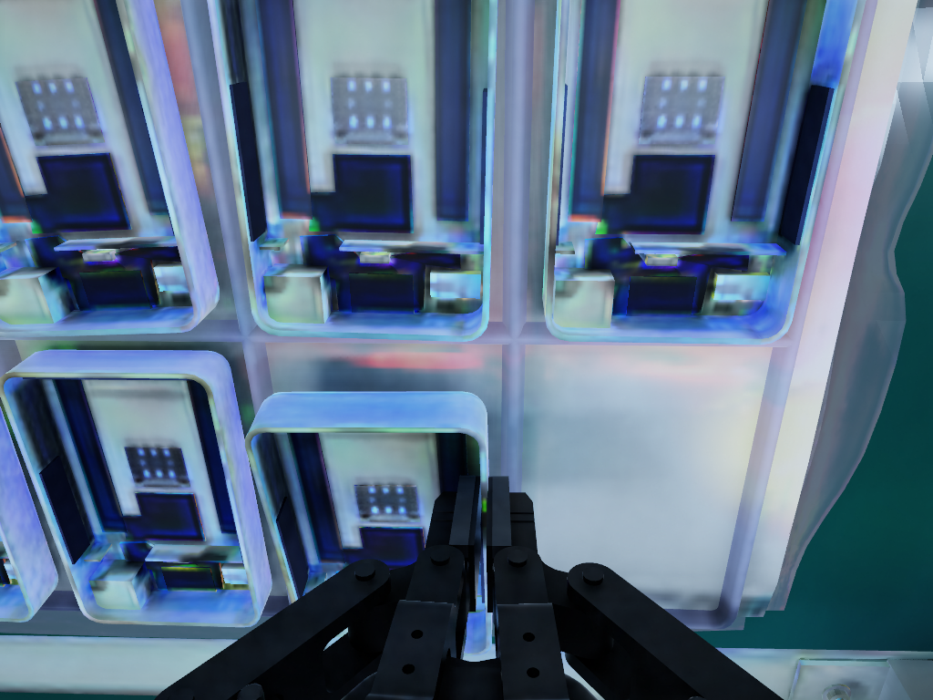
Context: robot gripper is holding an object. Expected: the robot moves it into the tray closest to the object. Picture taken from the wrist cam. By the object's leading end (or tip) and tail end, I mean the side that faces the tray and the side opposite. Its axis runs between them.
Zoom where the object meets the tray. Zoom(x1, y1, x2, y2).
zoom(190, 210, 680, 700)
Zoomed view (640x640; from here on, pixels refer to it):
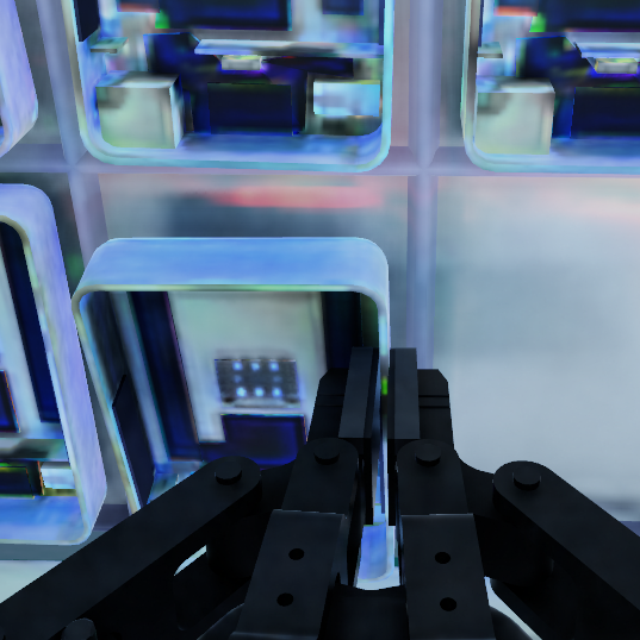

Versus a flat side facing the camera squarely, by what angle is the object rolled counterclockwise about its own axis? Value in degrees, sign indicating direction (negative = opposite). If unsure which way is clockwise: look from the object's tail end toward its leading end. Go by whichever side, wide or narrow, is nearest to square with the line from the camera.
13

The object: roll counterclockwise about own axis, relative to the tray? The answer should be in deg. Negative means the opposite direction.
1

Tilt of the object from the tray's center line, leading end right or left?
left

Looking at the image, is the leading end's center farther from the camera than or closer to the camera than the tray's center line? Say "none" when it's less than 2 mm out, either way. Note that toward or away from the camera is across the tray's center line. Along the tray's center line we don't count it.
none

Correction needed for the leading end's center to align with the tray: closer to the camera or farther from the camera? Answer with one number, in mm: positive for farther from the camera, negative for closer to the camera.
-0.3

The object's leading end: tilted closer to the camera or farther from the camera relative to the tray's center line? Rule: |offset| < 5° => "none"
closer

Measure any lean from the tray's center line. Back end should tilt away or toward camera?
toward

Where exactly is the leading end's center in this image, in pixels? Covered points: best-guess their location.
(261, 395)

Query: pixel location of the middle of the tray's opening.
(262, 372)

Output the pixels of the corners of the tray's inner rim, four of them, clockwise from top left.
(78, 172), (418, 175), (412, 535), (140, 527)

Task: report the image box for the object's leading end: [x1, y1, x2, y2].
[94, 233, 392, 522]

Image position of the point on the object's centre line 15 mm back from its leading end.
(253, 441)

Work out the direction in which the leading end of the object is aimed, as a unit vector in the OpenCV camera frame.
[0.05, -0.56, 0.83]

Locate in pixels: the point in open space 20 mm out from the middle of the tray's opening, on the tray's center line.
(250, 424)

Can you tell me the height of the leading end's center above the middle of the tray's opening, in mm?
8.6 mm

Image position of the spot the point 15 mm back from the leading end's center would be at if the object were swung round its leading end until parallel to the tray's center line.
(252, 435)

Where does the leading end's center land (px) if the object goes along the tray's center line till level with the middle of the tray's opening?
(266, 374)
